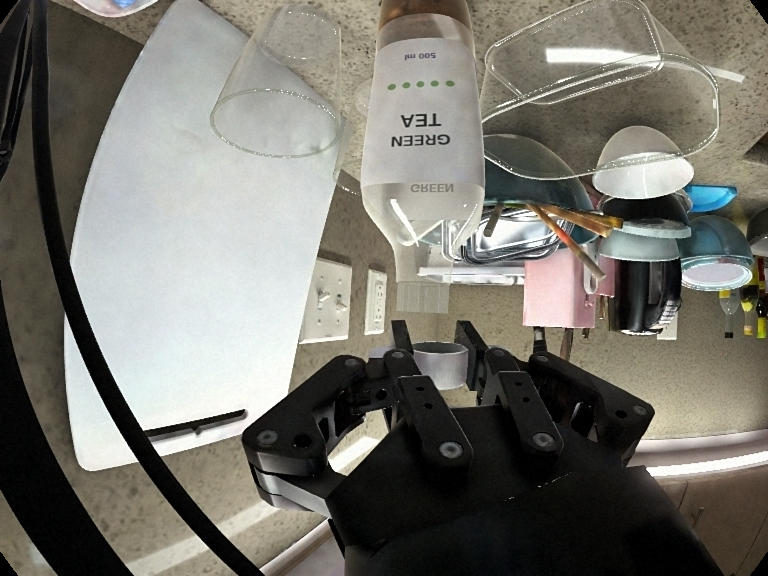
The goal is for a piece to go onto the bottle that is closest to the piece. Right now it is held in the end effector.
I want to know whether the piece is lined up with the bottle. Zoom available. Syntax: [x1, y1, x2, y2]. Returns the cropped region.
[360, 260, 530, 430]
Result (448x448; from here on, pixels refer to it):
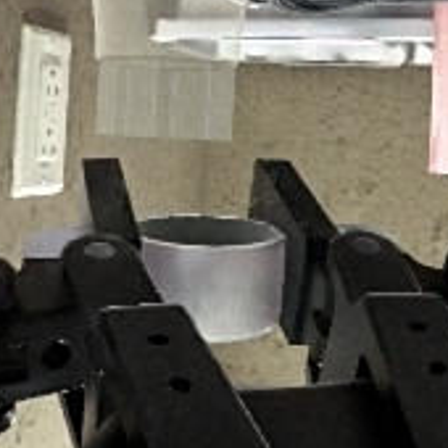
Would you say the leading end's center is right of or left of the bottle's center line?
Right
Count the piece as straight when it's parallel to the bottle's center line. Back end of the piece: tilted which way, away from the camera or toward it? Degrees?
Away from the camera, 5°
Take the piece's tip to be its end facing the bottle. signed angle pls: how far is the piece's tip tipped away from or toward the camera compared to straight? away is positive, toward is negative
-5°
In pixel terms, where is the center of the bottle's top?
(162, 137)
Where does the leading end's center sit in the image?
(203, 230)
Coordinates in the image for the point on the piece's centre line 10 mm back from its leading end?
(200, 282)
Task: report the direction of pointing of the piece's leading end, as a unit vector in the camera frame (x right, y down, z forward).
[0.03, -1.00, -0.02]
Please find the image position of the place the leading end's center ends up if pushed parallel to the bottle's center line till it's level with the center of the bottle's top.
(209, 140)
